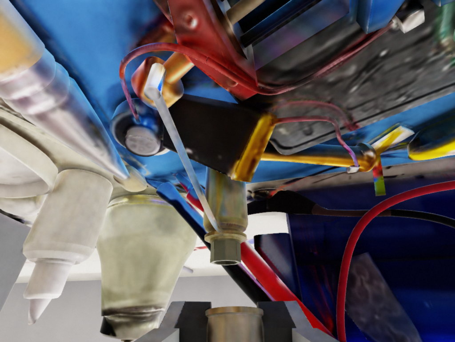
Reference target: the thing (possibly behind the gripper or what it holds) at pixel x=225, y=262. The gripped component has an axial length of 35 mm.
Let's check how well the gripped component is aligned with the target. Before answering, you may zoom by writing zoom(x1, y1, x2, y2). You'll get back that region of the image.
zoom(180, 202, 320, 342)
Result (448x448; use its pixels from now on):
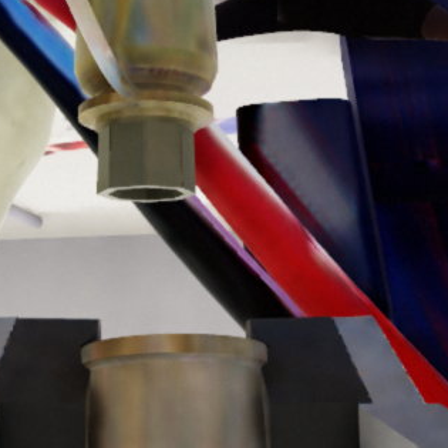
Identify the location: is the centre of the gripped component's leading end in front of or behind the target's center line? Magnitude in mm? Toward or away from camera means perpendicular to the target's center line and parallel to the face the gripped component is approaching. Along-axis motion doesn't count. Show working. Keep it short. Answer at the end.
Leading end at (173, 350), target at (146, 194)
Gap along the axis ≈ 17.5 mm
Pushed straight on, it lands at (170, 174)
Its miss has a component of 19.5 px toward the viewer
Scale that way ≈ 1.37 px/mm
Offset = 19.5 / 1.37 = 14.2 mm
Answer: 14.2 mm in front
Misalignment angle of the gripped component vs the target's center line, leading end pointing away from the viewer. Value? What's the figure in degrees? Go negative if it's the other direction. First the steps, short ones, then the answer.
If it were straight, the gripped component would be seen about 92° from end-on
It's seen about 82° from end-on
Its tail end leans 92 - 82 = 10° toward the viewer, so its leading end points away from the viewer
Answer: 10
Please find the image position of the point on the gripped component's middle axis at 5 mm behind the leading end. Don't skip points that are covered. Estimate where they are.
(175, 409)
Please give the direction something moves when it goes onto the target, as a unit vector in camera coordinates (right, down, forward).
[-0.01, -0.84, 0.54]
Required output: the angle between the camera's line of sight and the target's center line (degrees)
81
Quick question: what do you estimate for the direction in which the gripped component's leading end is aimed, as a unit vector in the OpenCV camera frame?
[-0.01, -0.74, 0.67]
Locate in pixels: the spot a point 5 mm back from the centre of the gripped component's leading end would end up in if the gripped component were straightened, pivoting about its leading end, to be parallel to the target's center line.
(174, 409)
